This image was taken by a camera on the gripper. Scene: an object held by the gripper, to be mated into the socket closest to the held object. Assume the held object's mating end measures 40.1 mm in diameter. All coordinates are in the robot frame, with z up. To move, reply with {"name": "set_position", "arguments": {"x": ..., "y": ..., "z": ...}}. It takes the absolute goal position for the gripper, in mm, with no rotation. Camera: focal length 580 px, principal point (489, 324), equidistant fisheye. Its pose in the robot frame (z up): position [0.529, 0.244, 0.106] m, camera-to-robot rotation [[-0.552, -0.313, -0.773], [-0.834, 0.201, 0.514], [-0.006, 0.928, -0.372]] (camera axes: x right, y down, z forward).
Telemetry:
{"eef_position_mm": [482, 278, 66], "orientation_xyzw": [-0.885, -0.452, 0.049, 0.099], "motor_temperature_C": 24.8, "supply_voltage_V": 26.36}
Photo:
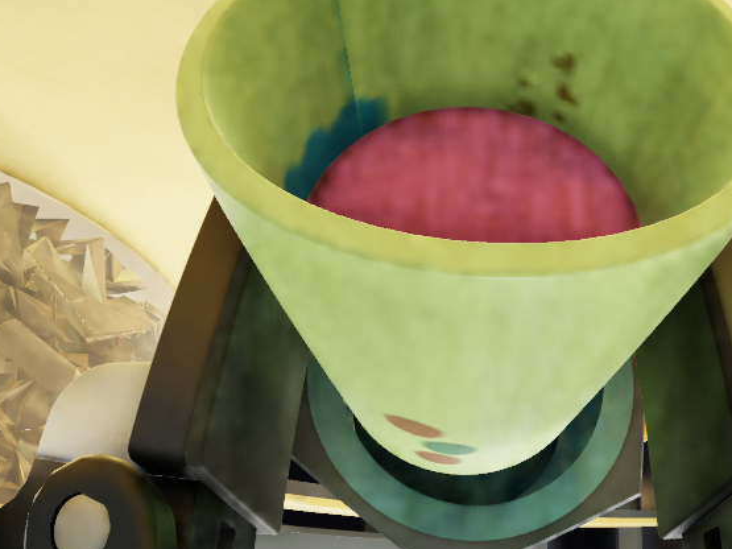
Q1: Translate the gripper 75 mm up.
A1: {"name": "set_position", "arguments": {"x": 482, "y": 278, "z": 141}}
